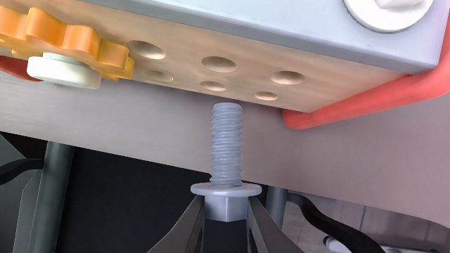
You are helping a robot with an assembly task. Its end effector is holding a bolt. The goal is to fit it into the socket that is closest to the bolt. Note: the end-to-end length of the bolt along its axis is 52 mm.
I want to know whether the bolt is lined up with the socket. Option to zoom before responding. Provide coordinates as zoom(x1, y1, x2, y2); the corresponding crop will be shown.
zoom(120, 20, 340, 240)
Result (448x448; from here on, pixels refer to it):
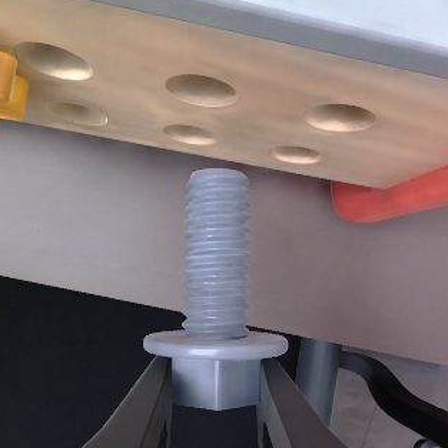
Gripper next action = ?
Tilt the bolt's back end 8 degrees left, pivoting on its leading end. Move the bolt 7.6 mm left and 4.3 mm toward the camera. Then slide it straight in.
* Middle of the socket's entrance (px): (201, 91)
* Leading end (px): (219, 174)
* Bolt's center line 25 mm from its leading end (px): (218, 277)
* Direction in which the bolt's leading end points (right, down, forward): [0.01, -0.99, 0.16]
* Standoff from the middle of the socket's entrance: 18.6 mm
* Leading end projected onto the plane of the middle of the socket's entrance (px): (230, 103)
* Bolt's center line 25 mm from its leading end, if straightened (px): (203, 276)
